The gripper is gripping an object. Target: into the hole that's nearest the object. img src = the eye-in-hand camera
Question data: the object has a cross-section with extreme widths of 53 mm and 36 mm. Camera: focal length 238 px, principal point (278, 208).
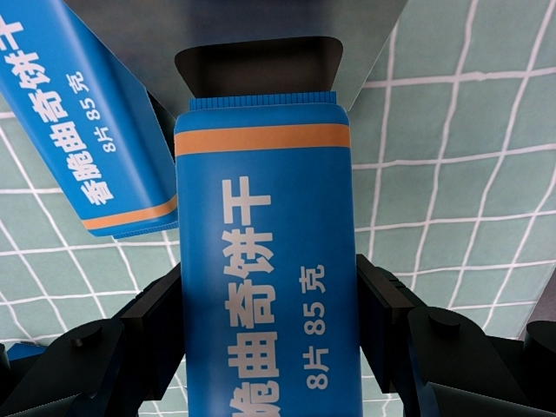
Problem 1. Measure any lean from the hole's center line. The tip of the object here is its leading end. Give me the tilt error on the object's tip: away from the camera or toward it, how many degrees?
Toward the camera, 6°
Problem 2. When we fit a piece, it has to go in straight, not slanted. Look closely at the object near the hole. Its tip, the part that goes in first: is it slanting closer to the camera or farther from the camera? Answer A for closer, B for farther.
A
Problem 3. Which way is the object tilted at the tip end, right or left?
Right
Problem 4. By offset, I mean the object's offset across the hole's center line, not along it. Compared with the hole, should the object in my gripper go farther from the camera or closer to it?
It should go farther from the camera.
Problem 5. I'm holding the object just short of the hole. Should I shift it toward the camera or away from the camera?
I should shift it away from the camera.
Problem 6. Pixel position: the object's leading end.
(262, 95)
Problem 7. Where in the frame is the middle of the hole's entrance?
(262, 81)
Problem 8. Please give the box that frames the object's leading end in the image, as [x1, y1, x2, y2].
[193, 91, 330, 99]
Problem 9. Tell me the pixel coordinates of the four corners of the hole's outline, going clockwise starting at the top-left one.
(163, 49), (350, 32), (326, 102), (205, 113)
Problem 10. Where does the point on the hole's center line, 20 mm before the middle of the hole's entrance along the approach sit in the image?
(266, 133)
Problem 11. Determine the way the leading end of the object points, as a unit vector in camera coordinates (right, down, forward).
[-0.05, -1.00, -0.01]
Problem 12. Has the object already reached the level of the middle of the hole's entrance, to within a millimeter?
No
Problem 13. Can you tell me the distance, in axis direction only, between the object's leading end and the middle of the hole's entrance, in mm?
7.8
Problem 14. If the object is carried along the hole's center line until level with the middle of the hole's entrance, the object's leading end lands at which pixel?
(260, 74)
